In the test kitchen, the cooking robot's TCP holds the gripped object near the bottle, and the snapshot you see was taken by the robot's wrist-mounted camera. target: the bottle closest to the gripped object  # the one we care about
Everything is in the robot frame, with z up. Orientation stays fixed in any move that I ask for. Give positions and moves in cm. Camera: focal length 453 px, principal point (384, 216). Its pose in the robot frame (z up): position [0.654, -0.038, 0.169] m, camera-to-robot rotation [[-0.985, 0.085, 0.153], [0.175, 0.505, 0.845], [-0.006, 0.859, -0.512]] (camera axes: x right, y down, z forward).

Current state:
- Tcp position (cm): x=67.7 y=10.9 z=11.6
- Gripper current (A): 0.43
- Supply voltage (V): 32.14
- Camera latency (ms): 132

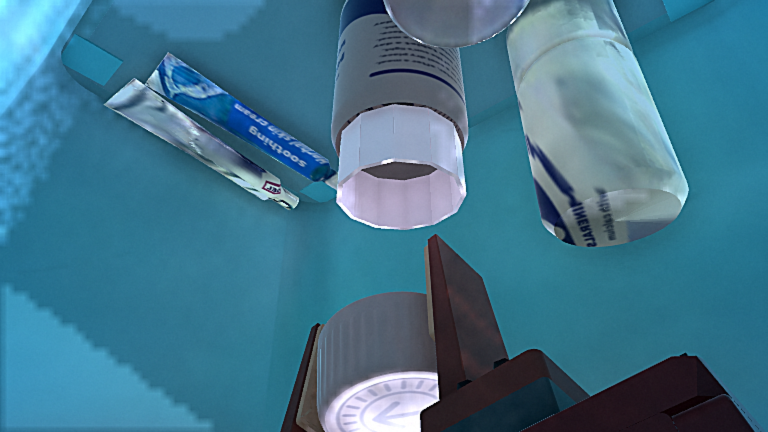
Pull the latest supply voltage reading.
32.14 V

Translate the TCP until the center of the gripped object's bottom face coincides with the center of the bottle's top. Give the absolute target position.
x=67.1 y=8.7 z=7.7

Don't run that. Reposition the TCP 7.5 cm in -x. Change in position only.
x=-7.5 y=0.0 z=0.0
